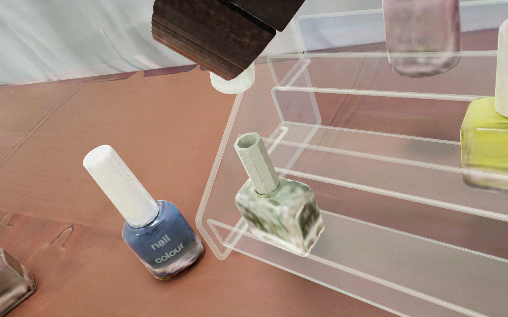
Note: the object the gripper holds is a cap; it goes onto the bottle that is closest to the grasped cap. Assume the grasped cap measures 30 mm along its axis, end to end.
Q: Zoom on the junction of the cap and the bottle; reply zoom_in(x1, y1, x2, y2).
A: zoom_in(140, 30, 300, 190)
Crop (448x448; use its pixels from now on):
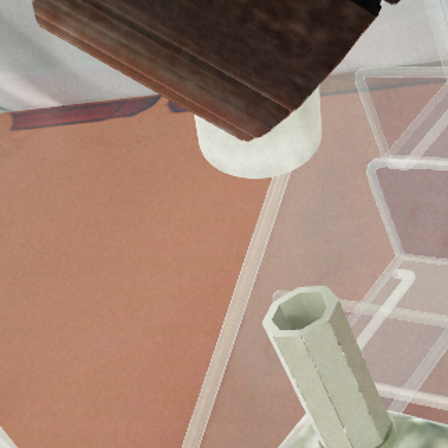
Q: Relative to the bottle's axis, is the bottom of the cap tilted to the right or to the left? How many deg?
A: Left, 13°
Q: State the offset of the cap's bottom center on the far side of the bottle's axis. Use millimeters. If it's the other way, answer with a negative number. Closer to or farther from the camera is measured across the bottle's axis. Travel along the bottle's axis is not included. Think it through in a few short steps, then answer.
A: Bottom at [260, 135], bottle at [299, 310]
Gap along the axis ≈ 30.7 mm
Pushed straight on, it lands at [335, 309]
Its miss has a component of 13.6 px nearer to the camera
Scale that way ≈ 3.81 px/mm
Offset = 13.6 / 3.81 = 3.6 mm
So: -3.6
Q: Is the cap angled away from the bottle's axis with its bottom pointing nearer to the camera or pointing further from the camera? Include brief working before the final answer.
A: If it were straight, the cap would be seen about 65° from end-on
It's seen about 48° from end-on
Its top leans 65 - 48 = 17° nearer to the camera, so its bottom points further from the camera
So: Further
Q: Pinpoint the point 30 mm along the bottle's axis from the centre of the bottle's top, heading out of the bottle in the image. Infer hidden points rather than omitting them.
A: [223, 143]
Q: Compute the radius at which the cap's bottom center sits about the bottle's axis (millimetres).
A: 6.1 mm
